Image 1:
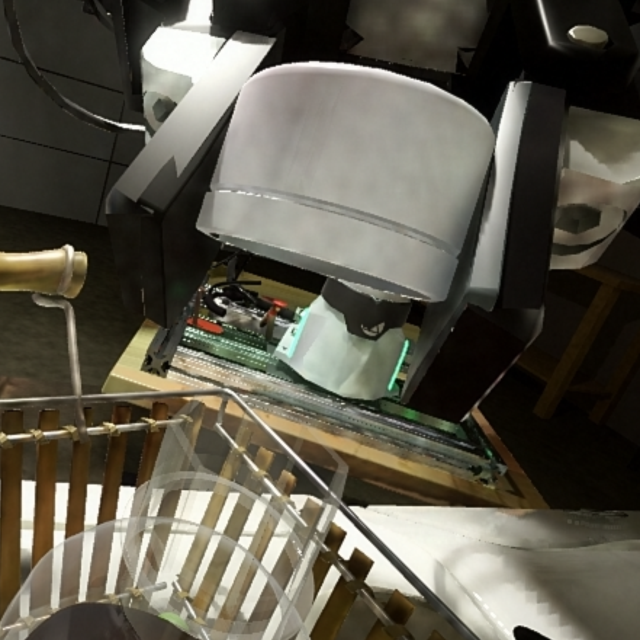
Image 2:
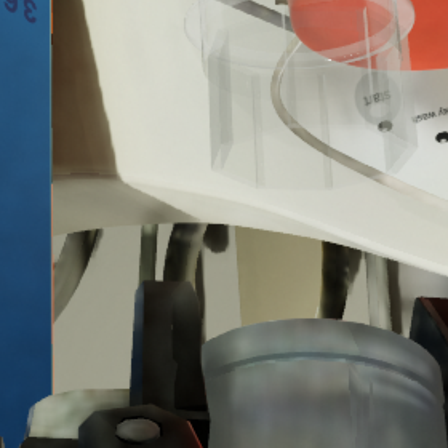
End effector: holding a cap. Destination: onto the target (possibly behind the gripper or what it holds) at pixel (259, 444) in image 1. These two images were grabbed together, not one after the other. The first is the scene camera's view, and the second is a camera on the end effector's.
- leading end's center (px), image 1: x=313, y=265
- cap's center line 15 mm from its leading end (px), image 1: x=351, y=147
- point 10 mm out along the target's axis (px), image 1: x=282, y=383
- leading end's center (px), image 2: x=310, y=377
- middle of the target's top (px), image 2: x=311, y=159
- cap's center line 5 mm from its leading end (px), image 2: x=312, y=415
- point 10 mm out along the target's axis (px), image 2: x=316, y=234
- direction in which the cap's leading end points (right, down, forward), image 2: [0.06, -0.80, 0.60]
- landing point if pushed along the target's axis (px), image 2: x=298, y=166
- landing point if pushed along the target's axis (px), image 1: x=245, y=449
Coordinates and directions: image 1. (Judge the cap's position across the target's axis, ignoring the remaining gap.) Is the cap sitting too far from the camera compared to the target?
No
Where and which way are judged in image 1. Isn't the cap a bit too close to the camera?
Yes
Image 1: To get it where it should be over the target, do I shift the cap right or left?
right
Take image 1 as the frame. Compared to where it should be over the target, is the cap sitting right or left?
left
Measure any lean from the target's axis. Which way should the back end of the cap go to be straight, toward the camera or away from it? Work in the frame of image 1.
Toward the camera, by 15°.
